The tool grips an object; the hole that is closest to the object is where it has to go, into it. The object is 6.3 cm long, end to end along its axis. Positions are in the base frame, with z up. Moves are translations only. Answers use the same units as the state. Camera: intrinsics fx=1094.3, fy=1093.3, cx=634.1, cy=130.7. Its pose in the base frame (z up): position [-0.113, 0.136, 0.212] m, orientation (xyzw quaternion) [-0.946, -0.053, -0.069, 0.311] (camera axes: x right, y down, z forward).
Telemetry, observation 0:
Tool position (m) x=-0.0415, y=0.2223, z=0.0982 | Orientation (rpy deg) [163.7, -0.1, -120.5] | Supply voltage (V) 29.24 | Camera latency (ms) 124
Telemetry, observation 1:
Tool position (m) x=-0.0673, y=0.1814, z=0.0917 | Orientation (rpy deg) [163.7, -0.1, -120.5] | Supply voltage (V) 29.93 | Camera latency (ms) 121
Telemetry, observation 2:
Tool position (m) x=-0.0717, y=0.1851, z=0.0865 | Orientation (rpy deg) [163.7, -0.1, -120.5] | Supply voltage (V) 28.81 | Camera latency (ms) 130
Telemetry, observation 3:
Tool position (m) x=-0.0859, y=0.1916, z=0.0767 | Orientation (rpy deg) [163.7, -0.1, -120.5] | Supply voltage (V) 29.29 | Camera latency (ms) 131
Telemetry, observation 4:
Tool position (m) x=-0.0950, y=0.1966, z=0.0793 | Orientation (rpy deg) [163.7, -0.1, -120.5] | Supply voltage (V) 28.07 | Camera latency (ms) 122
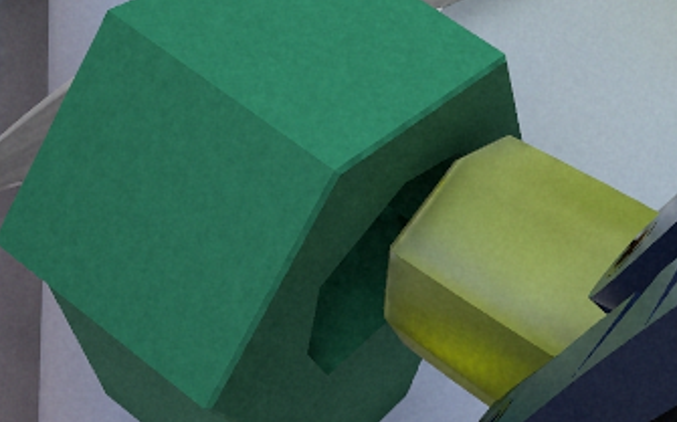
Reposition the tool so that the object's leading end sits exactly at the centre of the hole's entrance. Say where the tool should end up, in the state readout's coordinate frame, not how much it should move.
x=-0.1022, y=0.1932, z=0.0755
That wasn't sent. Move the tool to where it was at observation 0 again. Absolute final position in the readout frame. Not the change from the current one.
x=-0.0415, y=0.2223, z=0.0982
